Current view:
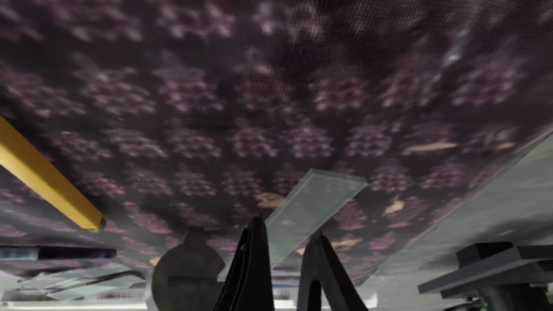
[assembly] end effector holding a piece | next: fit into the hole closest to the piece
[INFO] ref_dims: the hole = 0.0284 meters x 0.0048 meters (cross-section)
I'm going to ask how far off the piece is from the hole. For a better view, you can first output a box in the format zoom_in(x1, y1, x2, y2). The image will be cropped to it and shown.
zoom_in(110, 111, 310, 311)
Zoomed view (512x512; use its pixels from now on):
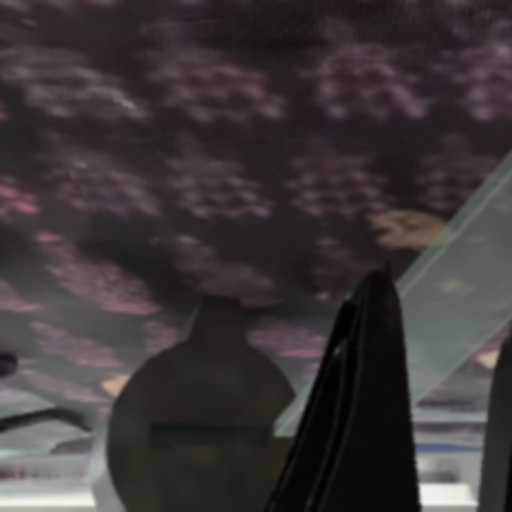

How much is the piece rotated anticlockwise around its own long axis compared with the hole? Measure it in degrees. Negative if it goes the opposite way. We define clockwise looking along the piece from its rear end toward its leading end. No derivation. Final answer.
3

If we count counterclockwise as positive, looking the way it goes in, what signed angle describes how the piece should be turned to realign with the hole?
-3°

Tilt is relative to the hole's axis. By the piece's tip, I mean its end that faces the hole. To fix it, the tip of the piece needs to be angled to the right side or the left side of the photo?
It needs to be angled to the right side.

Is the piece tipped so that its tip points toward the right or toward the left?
Its tip points toward the left.
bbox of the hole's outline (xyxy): [147, 422, 268, 447]
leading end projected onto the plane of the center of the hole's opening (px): x=304, y=442

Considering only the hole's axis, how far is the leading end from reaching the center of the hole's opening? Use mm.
Unclear when looking along the axis: roughly 1 to 22 mm. A side view would settle it.

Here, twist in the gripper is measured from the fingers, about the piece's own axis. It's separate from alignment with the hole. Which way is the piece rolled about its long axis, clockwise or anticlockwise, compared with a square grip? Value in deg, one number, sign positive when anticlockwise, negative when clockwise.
11
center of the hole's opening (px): x=210, y=435
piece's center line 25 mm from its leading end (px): x=373, y=385
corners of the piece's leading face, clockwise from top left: x=273, y=423, x=379, y=421, x=381, y=434, x=274, y=436
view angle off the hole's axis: 15°
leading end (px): x=329, y=429

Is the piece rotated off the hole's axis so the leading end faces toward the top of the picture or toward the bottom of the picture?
down

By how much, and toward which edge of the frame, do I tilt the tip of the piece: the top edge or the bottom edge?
11° toward the top edge
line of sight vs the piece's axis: 30°
